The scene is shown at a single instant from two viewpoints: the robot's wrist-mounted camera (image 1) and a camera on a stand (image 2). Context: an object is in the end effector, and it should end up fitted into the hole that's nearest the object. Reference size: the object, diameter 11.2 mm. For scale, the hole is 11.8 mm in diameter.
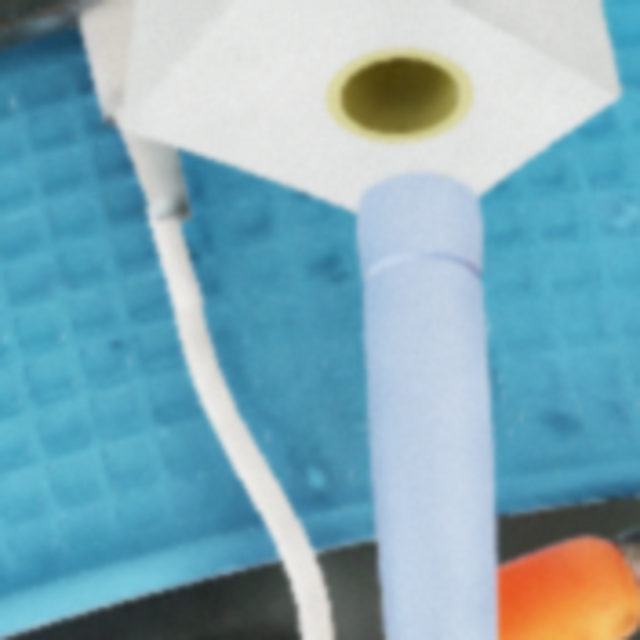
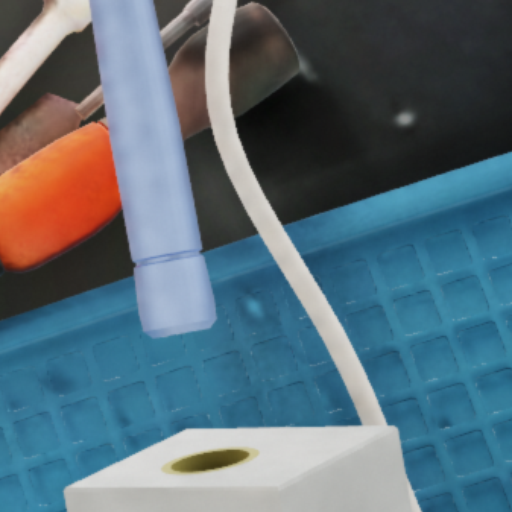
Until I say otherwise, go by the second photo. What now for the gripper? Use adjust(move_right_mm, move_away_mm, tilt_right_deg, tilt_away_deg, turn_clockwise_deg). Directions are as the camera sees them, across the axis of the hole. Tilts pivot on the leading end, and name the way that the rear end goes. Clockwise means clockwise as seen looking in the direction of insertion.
adjust(0.8, 3.3, 0, -11, 0)
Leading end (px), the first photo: [417, 194]
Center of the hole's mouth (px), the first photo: [399, 97]
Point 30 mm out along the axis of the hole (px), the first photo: [412, 285]
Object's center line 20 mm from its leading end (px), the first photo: [427, 364]
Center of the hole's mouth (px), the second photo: [210, 460]
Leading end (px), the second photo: [181, 333]
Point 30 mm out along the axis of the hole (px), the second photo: [174, 263]
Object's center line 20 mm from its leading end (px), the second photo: [156, 198]
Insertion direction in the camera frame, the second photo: [0.18, 0.97, 0.17]
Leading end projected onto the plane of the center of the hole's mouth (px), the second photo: [205, 466]
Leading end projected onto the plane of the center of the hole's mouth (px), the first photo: [408, 75]
